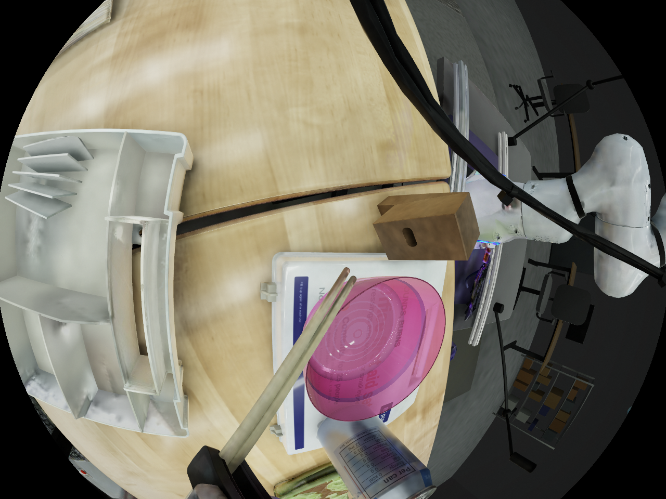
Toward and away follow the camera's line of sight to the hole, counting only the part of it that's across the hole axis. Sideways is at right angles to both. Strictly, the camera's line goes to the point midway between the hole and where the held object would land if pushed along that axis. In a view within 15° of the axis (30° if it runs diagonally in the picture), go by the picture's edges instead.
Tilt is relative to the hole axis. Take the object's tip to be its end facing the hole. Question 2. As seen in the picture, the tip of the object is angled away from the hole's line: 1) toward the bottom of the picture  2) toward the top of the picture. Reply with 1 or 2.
2
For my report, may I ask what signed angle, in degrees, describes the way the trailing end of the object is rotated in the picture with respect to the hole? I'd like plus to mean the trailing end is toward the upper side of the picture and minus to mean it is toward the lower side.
-14°
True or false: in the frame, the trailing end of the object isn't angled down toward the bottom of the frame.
False
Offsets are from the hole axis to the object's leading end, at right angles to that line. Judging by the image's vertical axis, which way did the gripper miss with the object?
Up
